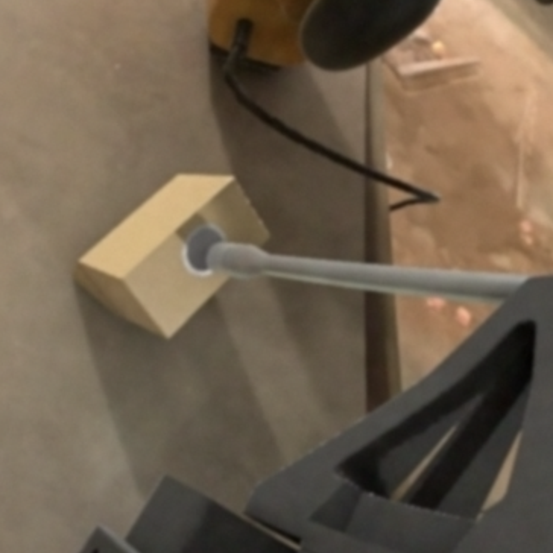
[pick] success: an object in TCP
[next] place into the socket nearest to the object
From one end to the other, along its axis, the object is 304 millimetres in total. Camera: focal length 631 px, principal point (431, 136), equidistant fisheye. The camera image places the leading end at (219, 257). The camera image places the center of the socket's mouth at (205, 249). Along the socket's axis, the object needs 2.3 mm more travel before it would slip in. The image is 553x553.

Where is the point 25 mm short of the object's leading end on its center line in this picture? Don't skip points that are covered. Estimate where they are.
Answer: (243, 260)

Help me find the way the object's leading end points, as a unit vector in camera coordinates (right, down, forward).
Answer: [-0.68, 0.13, 0.72]

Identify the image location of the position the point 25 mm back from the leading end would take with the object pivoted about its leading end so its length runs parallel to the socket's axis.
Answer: (249, 264)

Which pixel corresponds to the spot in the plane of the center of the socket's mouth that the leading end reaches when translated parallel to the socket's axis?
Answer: (217, 257)

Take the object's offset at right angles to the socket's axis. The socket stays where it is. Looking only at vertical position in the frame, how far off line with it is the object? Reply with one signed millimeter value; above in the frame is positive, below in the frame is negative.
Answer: -2 mm

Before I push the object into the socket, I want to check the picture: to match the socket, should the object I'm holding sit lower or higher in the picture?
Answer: higher

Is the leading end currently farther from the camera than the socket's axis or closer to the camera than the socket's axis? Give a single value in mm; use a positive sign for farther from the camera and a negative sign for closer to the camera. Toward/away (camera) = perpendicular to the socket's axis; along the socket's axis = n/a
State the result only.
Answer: 7

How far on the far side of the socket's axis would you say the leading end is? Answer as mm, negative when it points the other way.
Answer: 7

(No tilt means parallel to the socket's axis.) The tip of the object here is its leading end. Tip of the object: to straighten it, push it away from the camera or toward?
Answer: Toward

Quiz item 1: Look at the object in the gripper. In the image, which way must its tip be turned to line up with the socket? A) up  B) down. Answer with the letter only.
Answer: A

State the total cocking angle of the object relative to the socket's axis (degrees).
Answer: 9.1
